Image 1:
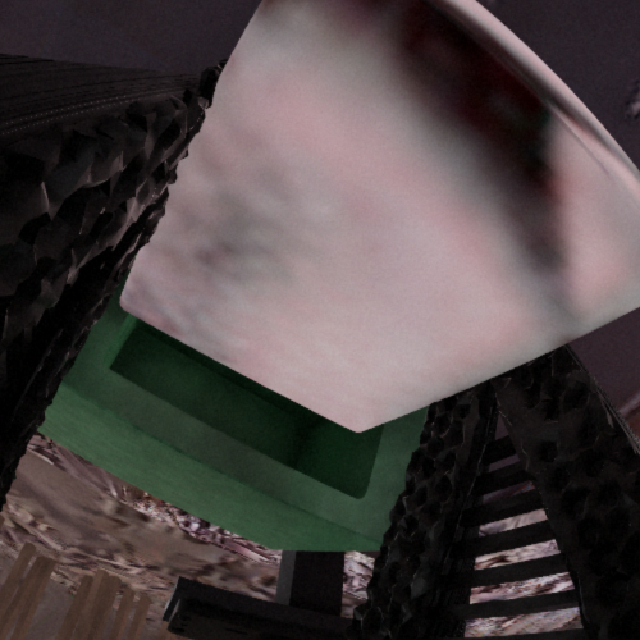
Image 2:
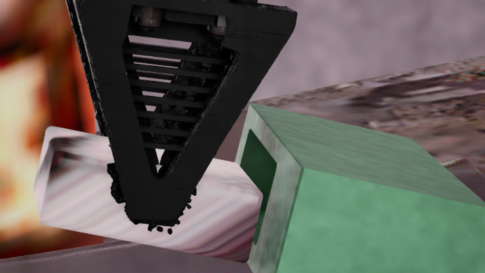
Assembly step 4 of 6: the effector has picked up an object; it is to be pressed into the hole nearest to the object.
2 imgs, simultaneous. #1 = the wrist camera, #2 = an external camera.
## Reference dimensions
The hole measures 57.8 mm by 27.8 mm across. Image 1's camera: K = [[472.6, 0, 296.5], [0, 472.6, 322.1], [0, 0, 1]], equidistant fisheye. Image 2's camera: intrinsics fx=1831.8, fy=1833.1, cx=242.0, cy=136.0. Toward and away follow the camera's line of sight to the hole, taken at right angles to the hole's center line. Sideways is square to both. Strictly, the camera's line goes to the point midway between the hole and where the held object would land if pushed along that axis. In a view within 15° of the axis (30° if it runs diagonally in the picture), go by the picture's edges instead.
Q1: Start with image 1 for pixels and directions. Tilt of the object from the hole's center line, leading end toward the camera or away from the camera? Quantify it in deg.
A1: 1° toward
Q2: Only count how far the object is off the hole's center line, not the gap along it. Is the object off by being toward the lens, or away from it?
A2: Away from the lens, 6.0 mm.
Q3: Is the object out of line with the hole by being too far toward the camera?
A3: No
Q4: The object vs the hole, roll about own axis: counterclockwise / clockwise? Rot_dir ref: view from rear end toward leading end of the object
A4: counterclockwise
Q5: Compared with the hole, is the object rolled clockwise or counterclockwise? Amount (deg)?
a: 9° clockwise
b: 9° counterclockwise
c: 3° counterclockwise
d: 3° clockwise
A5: c
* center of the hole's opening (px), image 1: (265, 379)
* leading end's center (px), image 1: (262, 328)
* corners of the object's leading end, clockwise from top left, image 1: (169, 220), (378, 343), (358, 436), (114, 308)
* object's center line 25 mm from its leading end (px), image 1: (330, 266)
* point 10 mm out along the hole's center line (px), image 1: (289, 362)
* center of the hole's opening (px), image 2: (252, 184)
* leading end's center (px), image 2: (244, 211)
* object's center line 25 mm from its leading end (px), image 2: (171, 197)
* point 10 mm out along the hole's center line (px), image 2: (224, 178)
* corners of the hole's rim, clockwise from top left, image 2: (249, 127), (277, 164), (256, 246), (230, 203)
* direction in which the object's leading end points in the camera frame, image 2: [0.96, 0.20, 0.18]
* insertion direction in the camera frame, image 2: [0.96, 0.21, 0.19]
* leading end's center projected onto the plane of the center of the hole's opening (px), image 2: (248, 212)
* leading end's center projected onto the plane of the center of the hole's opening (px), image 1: (259, 331)
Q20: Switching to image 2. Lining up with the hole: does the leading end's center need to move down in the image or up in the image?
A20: up
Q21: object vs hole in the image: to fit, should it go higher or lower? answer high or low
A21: high
